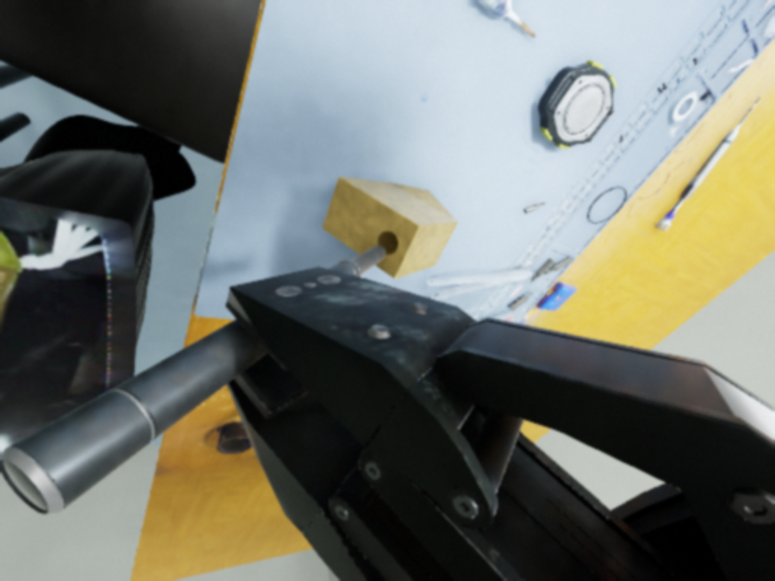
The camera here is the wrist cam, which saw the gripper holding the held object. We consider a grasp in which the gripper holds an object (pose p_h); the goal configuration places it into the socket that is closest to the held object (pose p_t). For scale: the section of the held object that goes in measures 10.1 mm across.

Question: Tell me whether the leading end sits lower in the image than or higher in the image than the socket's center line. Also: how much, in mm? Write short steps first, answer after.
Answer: Leading end at (379, 252), socket at (387, 243)
Gap along the axis ≈ 8.2 mm
Pushed straight in, it lands at (389, 250)
Its miss has a component of 7.2 px toward the bottom of the picture
Scale that way ≈ 2.21 px/mm
Offset = 7.2 / 2.21 = 3.3 mm
So: 3.3 mm lower
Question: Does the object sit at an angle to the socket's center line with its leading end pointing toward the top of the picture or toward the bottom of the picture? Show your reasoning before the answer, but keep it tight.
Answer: Leading end at (379, 252)
50 mm back along its center line: (320, 291)
If it were straight, that would be at (291, 269)
The difference has a component of 25.9 px toward the bottom of the picture
At about 3.25 px/mm, that's 25.9 / 3.25 = 8.0 mm
Its rear end leans asin(8.0 / 50) = 9° that way, so its leading end points toward the top of the picture
So: up
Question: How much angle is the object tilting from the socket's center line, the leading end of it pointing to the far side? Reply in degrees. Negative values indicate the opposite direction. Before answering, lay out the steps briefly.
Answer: Leading end at (379, 252)
50 mm back along its center line: (320, 291)
If it were straight, that would be at (291, 269)
The difference has a component of 20.1 px to the near side
At about 2.26 px/mm, that's 20.1 / 2.26 = 8.9 mm
Its rear end leans asin(8.9 / 50) = 10° that way, so its leading end points to the far side
So: +10
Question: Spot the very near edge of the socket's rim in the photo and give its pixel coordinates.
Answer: (397, 241)
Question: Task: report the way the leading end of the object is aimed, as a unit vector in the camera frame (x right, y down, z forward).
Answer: [0.34, -0.34, 0.88]
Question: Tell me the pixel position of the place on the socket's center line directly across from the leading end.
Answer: (377, 244)
